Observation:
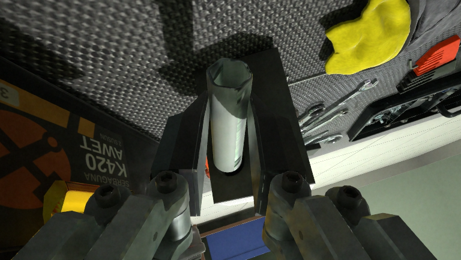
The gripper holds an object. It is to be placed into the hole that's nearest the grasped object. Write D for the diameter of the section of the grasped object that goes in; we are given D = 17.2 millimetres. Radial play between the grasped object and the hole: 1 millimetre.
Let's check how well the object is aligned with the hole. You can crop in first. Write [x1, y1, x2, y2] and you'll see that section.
[160, 80, 280, 200]
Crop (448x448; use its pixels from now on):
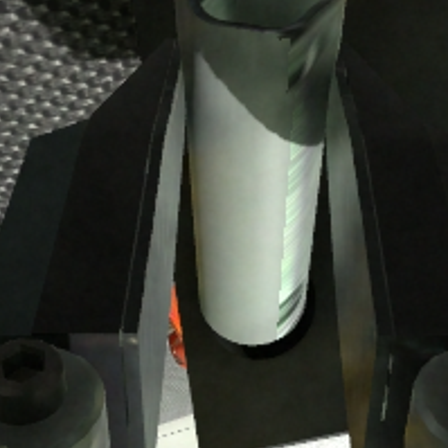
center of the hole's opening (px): (260, 302)
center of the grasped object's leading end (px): (252, 299)
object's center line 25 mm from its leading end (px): (254, 217)
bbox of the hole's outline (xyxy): [205, 247, 315, 359]
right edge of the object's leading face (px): (304, 302)
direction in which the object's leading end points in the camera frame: [-0.02, 0.56, 0.83]
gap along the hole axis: 5.3 mm
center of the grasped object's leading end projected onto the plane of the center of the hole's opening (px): (259, 305)
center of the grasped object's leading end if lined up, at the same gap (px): (252, 296)
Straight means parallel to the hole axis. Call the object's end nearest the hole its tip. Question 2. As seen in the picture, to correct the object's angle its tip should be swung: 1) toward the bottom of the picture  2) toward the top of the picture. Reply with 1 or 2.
2
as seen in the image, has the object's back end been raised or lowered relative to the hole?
it's been raised.
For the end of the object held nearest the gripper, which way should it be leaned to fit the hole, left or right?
left
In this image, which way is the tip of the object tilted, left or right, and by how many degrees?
Left, 14 degrees
